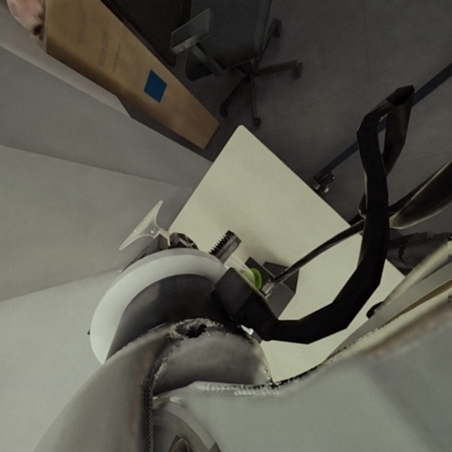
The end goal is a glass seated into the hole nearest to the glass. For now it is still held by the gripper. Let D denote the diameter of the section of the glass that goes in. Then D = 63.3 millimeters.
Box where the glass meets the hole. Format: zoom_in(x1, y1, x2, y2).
zoom_in(130, 160, 330, 360)
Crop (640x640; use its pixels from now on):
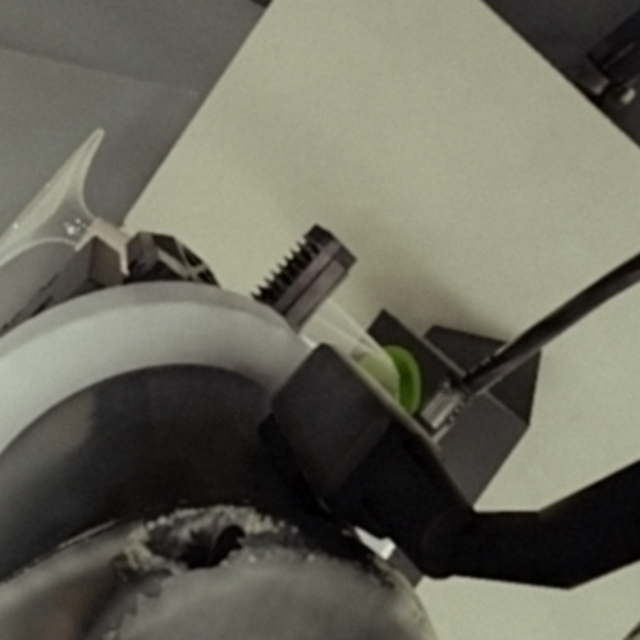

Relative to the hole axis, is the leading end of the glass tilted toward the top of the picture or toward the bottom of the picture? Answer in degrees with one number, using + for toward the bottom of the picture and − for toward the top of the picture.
-1

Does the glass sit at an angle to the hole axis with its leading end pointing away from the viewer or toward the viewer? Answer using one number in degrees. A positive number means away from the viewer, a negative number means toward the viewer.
10

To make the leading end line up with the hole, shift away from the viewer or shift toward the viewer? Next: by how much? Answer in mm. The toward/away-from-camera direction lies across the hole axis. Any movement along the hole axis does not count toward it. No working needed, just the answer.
0.7 mm toward
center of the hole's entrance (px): (369, 408)
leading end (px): (355, 400)
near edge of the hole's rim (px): (403, 430)
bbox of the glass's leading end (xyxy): [316, 348, 399, 459]
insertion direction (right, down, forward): [0.77, 0.59, 0.25]
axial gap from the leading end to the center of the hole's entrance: 9.1 mm
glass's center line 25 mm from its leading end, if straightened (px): (319, 377)
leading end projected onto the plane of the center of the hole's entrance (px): (368, 408)
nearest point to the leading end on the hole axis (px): (356, 400)
